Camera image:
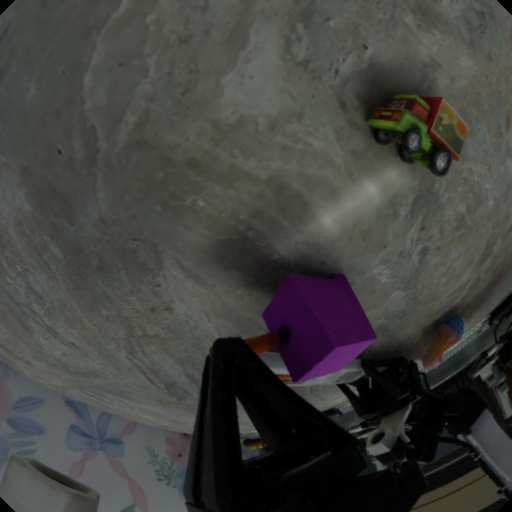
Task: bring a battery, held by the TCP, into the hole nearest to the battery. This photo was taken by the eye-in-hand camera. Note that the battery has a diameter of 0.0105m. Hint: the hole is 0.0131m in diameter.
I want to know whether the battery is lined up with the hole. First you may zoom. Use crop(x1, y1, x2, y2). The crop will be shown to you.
crop(220, 300, 320, 400)
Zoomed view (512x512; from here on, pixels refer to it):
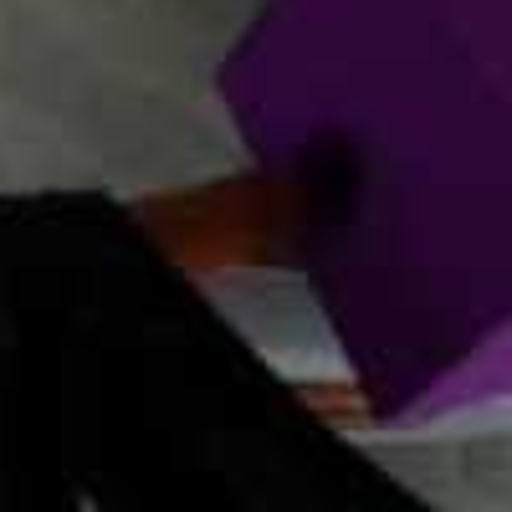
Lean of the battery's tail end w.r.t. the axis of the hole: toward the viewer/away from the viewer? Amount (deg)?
toward, 4°
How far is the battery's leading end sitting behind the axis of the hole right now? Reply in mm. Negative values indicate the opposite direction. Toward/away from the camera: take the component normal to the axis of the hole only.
6.7
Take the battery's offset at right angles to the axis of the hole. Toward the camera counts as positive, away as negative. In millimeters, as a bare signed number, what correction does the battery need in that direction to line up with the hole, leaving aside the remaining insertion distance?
6.7
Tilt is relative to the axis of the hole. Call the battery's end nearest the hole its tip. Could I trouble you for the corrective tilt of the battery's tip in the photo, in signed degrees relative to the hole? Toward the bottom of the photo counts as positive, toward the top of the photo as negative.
+9°
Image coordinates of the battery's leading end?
(279, 204)
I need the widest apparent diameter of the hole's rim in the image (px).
109 px
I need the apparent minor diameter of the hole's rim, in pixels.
72 px
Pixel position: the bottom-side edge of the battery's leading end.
(287, 246)
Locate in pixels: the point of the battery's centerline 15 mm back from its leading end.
(183, 232)
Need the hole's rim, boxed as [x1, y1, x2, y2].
[292, 124, 365, 234]
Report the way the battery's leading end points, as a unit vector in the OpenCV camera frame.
[0.77, 0.01, 0.64]
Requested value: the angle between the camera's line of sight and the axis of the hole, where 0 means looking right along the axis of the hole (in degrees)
50°
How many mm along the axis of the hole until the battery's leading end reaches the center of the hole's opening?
2.0 mm
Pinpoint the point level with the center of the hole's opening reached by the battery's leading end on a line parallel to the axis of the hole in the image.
(292, 203)
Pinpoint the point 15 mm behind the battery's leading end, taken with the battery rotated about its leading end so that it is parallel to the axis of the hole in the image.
(175, 210)
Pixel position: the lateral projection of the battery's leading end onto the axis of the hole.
(314, 180)
